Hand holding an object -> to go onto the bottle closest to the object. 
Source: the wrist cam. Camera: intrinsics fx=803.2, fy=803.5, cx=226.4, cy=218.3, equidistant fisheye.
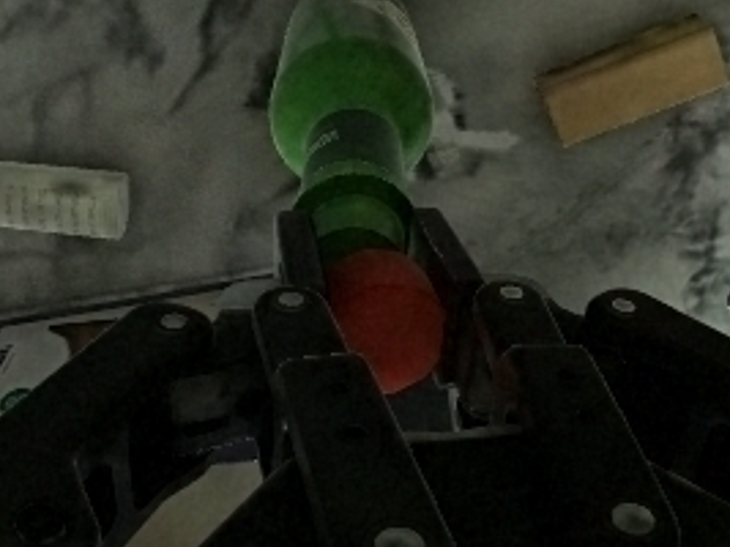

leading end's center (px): (370, 303)
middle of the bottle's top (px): (353, 273)
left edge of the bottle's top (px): (300, 273)
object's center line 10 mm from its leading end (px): (380, 329)
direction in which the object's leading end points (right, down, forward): [-0.02, -0.38, 0.92]
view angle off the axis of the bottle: 33°
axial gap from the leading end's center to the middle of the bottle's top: 4.3 mm
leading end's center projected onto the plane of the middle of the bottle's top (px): (370, 291)
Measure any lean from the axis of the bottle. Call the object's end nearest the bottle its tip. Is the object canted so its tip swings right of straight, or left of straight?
Left
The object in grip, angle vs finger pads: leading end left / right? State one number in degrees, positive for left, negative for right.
0
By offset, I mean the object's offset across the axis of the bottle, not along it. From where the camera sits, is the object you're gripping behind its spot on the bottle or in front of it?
Behind
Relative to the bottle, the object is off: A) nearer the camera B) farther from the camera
B
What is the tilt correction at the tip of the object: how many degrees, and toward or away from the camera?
6° toward the camera
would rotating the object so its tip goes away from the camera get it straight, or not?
no
